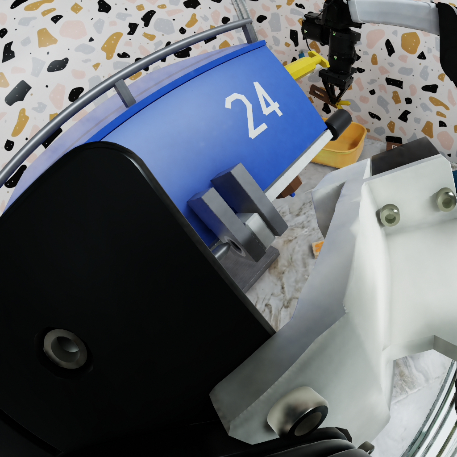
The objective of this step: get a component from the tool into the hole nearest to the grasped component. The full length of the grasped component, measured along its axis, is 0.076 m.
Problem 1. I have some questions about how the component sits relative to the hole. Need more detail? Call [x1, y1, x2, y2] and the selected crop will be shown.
[190, 180, 290, 280]
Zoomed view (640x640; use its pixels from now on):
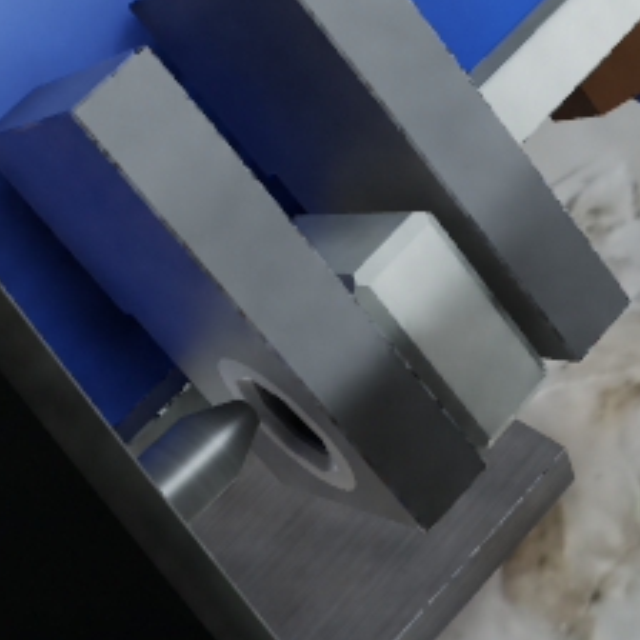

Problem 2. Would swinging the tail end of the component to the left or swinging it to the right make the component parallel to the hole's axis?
right

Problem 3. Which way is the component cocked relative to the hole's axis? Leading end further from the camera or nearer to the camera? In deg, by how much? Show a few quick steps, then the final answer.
If it were straight, the component would be seen about 77° from end-on
It's seen about 72° from end-on
Its tail end leans 77 - 72 = 5° nearer to the camera, so its leading end points further from the camera
Answer: 5 degrees further

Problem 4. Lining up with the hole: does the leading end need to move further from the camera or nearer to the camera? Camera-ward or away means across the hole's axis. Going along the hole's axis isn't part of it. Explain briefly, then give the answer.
Leading end at [249, 409], hole at [286, 424]
Gap along the axis ≈ 1.7 mm
Pushed straight in, it lands at [263, 395]
Its miss has a component of 5.3 px nearer to the camera
Scale that way ≈ 2.69 px/mm
Offset = 5.3 / 2.69 = 2.0 mm
Answer: further

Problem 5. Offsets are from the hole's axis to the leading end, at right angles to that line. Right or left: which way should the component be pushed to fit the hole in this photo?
It should be pushed to the right.

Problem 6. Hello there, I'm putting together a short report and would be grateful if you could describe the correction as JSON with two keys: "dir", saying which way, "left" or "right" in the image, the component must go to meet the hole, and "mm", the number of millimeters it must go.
{"dir": "right", "mm": 3.1}
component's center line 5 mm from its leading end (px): [208, 448]
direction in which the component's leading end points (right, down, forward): [0.69, -0.63, 0.35]
